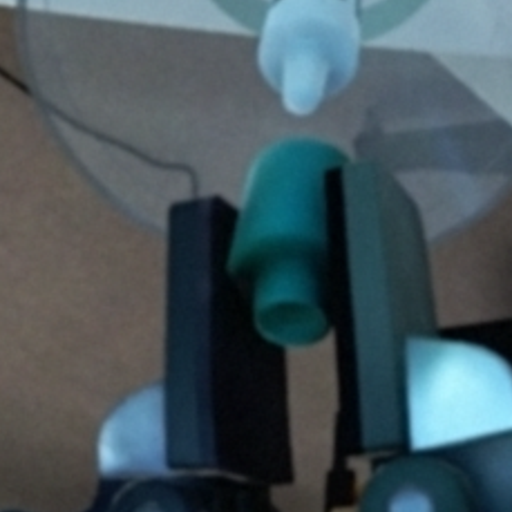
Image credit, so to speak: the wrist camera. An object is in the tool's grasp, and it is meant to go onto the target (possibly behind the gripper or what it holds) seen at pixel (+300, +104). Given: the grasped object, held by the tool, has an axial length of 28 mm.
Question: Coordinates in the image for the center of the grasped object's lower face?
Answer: (306, 182)
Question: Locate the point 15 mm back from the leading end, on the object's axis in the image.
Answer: (299, 254)
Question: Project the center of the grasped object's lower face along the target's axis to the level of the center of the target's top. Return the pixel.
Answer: (315, 118)
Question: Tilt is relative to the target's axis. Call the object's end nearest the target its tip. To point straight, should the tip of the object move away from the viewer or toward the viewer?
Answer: away
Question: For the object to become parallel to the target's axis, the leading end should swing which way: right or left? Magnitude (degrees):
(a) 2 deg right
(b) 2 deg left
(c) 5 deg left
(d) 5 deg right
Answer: a
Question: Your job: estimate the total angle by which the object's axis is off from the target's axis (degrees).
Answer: 4
